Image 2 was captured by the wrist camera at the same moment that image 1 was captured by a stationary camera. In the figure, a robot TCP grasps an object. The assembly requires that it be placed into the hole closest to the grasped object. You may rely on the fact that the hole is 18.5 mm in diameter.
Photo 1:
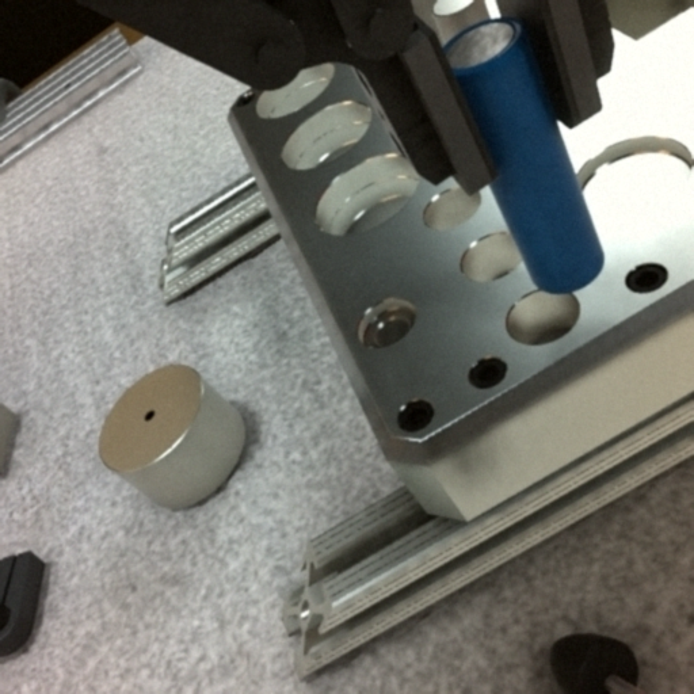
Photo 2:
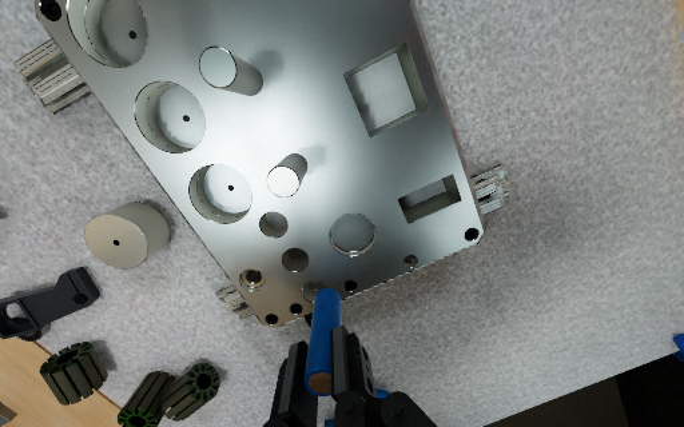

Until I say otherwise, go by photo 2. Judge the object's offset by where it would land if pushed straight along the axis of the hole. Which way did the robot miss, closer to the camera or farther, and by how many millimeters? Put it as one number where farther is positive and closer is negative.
-3.7 mm

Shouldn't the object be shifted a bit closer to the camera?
No

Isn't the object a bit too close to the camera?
Yes

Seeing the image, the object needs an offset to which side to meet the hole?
The left
